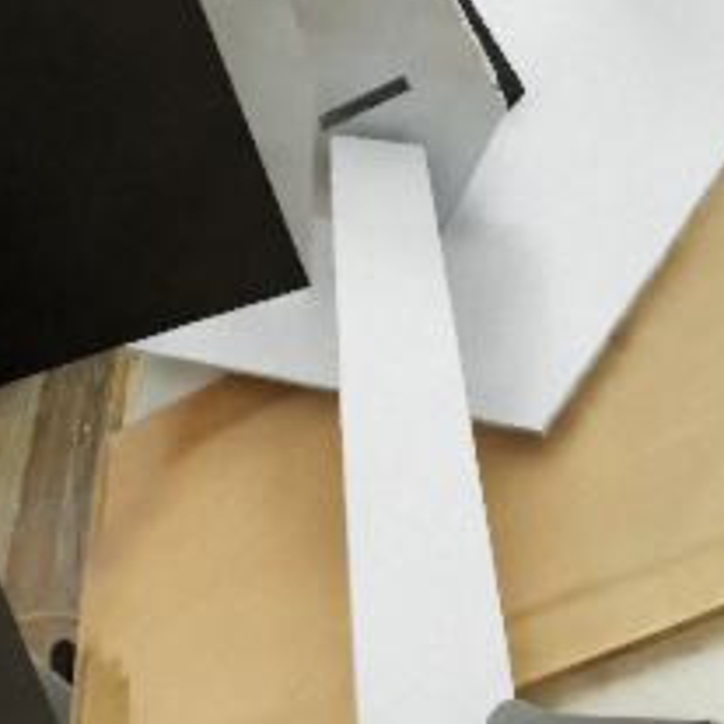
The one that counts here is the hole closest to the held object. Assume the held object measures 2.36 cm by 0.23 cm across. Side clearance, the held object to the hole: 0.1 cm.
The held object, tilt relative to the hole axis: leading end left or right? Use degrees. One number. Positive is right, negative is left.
1
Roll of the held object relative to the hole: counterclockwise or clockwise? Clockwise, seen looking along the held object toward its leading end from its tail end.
clockwise
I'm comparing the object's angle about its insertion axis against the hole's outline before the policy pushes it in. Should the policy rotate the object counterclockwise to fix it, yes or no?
Yes.
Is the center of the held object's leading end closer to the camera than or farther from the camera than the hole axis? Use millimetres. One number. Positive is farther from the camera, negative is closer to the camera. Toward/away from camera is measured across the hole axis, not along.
10.3
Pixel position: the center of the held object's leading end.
(376, 144)
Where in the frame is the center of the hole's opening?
(361, 104)
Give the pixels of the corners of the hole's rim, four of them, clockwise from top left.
(312, 119), (403, 75), (411, 89), (320, 133)
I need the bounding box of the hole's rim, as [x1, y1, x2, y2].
[312, 75, 411, 133]
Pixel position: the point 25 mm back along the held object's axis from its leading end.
(381, 194)
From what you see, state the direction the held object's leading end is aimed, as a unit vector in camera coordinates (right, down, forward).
[-0.09, -0.72, 0.69]
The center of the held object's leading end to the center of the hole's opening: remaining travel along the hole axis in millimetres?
3.2 mm
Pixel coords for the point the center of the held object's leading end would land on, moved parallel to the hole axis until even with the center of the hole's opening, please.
(375, 138)
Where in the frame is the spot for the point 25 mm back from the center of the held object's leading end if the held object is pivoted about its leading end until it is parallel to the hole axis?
(383, 193)
